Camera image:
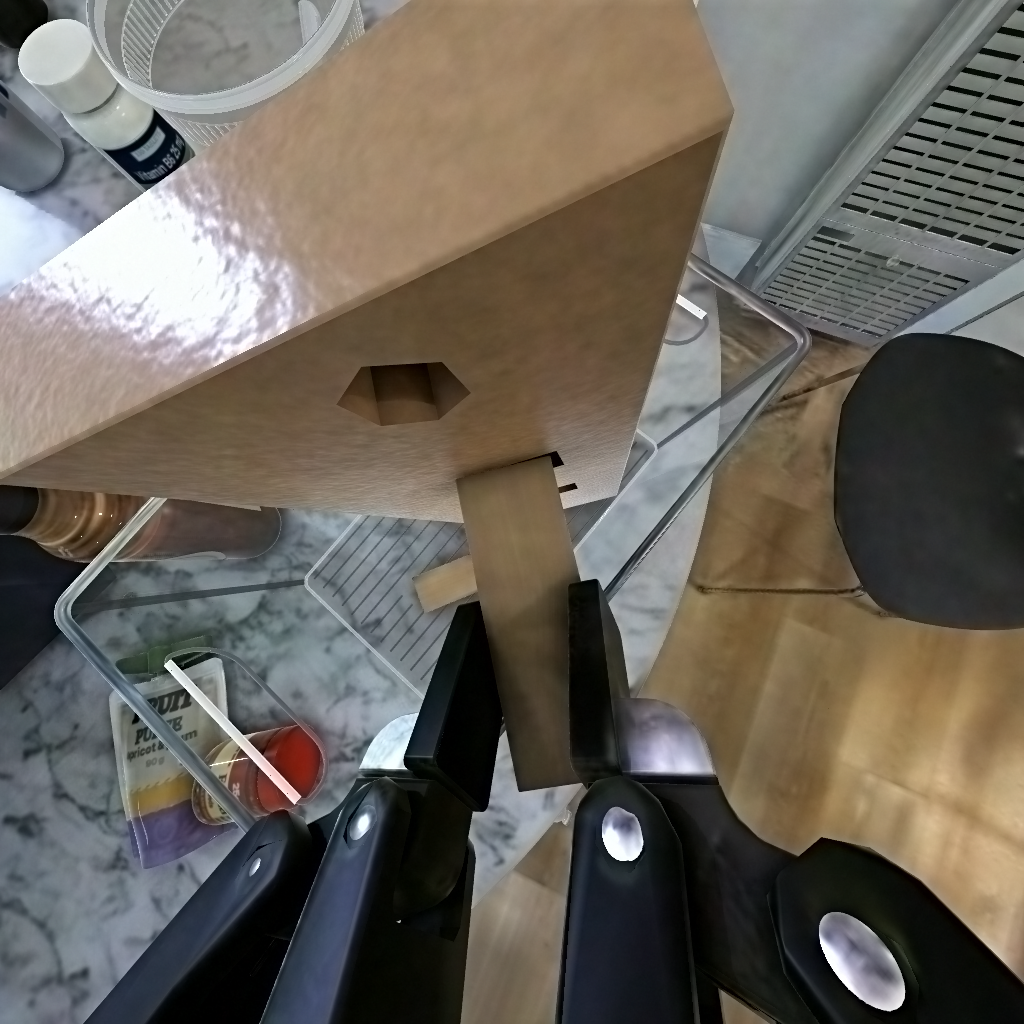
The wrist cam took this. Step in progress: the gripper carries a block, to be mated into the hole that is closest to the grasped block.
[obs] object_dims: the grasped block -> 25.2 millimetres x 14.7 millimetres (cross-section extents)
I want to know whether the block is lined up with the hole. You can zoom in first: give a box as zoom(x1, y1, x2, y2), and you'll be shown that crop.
zoom(180, 430, 680, 930)
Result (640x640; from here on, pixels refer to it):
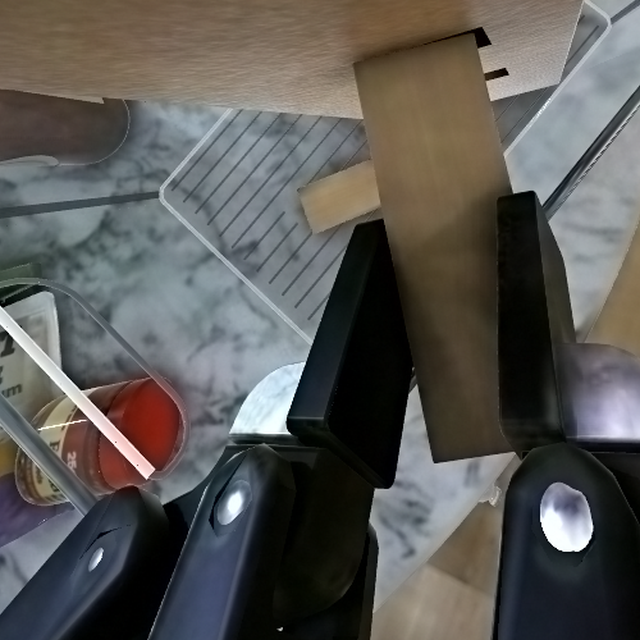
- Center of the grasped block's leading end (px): (417, 55)
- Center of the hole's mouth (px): (427, 53)
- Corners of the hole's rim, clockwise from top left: (355, 64), (481, 26), (492, 44), (384, 75)
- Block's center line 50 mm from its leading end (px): (470, 292)
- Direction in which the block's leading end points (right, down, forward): [-0.22, -0.97, 0.13]
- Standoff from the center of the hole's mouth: 1 mm
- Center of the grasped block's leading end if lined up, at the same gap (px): (428, 57)
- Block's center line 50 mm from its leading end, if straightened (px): (471, 292)
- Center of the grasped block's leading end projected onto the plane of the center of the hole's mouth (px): (416, 51)
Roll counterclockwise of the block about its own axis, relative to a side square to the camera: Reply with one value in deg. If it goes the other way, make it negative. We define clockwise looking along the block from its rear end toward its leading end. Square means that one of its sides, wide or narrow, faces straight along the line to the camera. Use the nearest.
5.4
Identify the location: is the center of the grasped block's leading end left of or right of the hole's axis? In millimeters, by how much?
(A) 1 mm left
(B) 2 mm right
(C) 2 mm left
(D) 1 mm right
C
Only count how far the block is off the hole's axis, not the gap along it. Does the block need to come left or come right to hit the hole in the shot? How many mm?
Right, 2 mm
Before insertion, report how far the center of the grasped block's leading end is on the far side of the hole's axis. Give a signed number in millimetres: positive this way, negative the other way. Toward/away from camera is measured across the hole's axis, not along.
-4
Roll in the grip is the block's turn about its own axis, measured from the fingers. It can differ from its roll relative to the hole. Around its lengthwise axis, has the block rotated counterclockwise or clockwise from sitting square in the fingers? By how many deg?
Clockwise, 14.1°
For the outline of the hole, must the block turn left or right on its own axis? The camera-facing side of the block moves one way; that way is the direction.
Left
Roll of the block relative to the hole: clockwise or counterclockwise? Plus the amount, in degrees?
Clockwise, 8.4°
